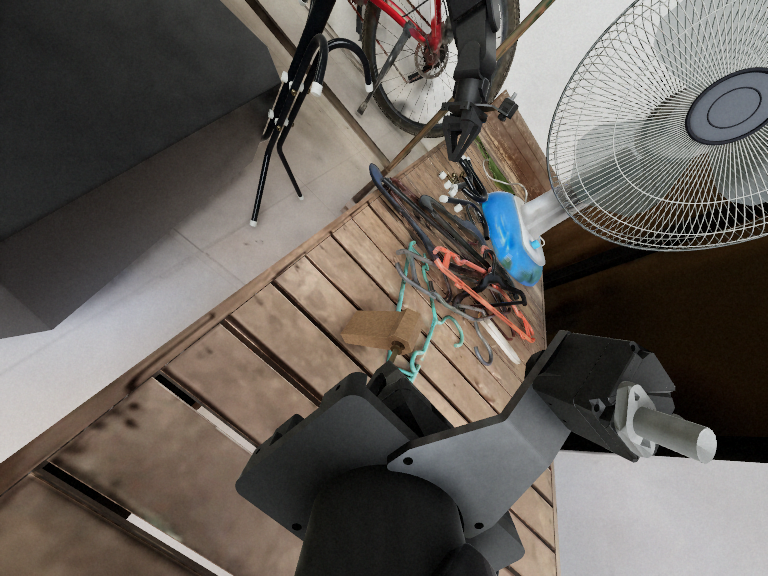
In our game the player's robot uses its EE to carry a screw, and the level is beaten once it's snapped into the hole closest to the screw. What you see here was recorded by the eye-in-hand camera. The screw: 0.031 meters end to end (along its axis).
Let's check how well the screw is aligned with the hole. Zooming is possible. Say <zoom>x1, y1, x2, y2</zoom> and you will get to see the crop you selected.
<zoom>340, 290, 440, 390</zoom>
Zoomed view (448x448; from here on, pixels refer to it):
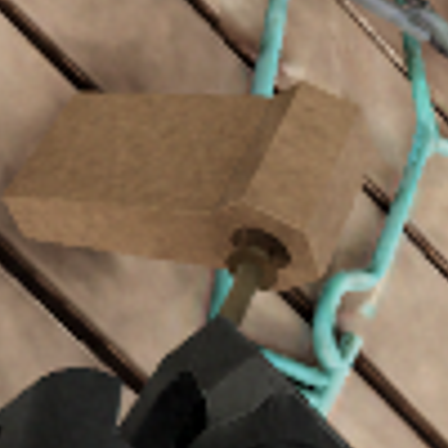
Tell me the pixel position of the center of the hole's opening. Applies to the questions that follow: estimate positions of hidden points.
(260, 248)
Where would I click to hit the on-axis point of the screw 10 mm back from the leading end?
(238, 299)
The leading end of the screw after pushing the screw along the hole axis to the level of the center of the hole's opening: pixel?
(265, 241)
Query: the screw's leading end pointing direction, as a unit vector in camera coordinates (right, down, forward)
[0.38, -0.54, 0.75]
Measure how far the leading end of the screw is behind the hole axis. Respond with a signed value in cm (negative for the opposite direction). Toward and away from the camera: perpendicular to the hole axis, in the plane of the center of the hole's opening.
-0.31
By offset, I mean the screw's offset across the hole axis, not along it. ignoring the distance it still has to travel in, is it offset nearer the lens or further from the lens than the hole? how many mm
nearer the lens, 3.1 mm
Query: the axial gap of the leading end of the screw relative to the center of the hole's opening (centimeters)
0.46 cm
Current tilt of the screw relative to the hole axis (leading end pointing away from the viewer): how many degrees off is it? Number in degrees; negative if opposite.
+5
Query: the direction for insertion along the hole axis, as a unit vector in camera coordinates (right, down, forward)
[0.40, -0.60, 0.69]
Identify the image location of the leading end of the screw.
(256, 259)
